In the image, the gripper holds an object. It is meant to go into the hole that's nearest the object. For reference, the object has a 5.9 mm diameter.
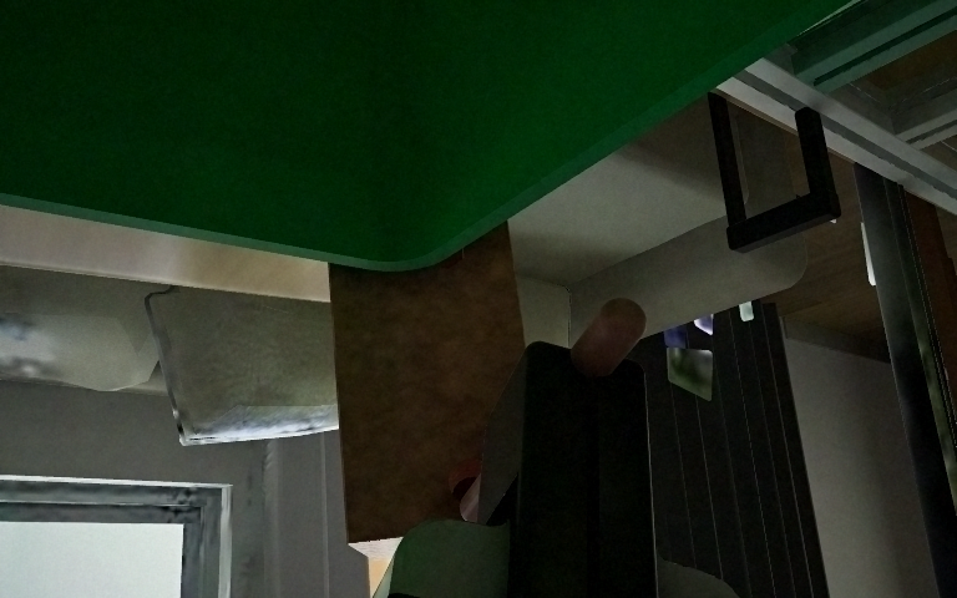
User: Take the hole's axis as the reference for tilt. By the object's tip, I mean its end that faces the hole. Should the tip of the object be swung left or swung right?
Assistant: It should be swung right.
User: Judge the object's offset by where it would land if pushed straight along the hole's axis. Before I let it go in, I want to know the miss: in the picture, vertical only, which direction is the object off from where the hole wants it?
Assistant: Down
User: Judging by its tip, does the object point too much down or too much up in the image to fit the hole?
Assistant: down
